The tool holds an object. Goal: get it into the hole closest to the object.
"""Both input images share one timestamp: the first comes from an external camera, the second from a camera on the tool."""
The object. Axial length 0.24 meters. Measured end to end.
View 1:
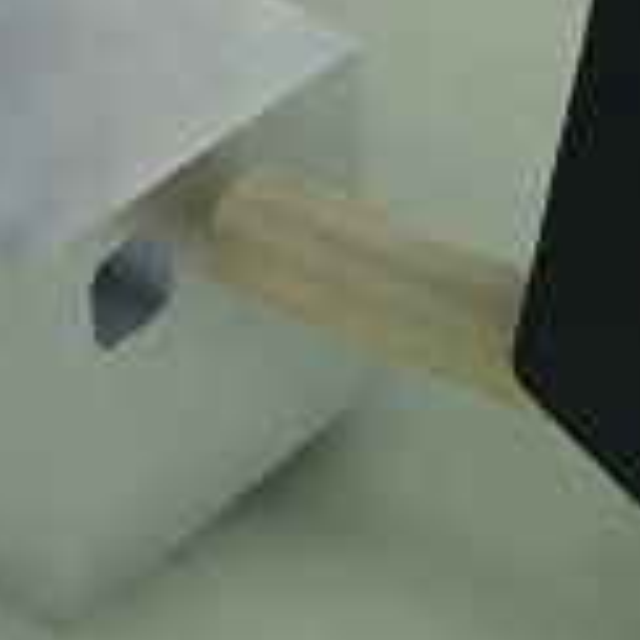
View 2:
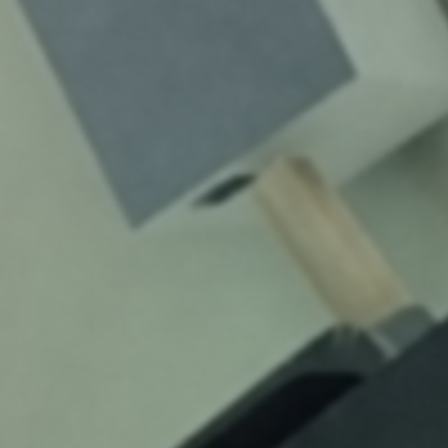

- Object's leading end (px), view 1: [235, 220]
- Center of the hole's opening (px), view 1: [132, 287]
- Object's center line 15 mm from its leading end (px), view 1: [418, 297]
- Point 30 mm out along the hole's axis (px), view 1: [474, 467]
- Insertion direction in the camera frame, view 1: [-0.81, -0.40, 0.43]
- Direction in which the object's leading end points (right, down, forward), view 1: [-0.87, -0.37, 0.32]
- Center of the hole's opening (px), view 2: [224, 191]
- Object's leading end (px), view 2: [276, 173]
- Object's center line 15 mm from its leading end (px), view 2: [348, 275]
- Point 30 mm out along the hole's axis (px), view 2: [336, 411]
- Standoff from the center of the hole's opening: 2 mm
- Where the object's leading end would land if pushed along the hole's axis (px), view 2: [267, 156]
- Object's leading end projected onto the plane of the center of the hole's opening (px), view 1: [210, 208]
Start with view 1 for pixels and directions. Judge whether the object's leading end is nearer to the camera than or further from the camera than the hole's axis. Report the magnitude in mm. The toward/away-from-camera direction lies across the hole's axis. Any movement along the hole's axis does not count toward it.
4 mm further
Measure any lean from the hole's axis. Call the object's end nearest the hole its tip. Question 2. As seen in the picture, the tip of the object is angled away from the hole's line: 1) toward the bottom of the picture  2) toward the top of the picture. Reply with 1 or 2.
1
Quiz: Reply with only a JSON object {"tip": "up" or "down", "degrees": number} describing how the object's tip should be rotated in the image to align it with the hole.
{"tip": "up", "degrees": 4}
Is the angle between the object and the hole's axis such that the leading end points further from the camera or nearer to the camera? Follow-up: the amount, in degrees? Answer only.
7° nearer
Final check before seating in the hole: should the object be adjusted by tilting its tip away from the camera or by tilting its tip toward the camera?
It should be adjusted by tilting its tip 7° away from the camera.
